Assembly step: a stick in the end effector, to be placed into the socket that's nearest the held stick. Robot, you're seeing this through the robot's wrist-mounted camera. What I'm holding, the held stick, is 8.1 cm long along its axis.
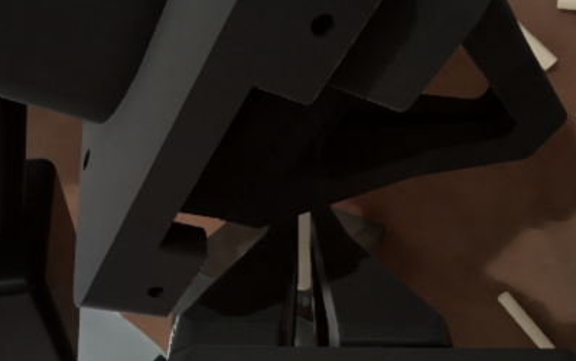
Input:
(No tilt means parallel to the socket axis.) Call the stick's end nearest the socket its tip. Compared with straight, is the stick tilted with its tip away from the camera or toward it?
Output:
It's tilted with its tip away from the camera.
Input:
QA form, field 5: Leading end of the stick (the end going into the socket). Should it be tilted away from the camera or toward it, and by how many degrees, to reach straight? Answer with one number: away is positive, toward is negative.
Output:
-3.3°
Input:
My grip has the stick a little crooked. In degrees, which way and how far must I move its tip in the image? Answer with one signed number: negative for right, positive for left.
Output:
7.6°
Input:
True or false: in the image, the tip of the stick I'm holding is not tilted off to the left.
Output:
True
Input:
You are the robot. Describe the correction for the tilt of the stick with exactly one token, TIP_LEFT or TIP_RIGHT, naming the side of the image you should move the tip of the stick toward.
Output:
TIP_LEFT
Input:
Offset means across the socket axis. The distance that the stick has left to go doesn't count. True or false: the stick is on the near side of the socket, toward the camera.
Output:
False
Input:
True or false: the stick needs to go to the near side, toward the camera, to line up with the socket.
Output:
True
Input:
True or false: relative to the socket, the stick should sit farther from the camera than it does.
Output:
False
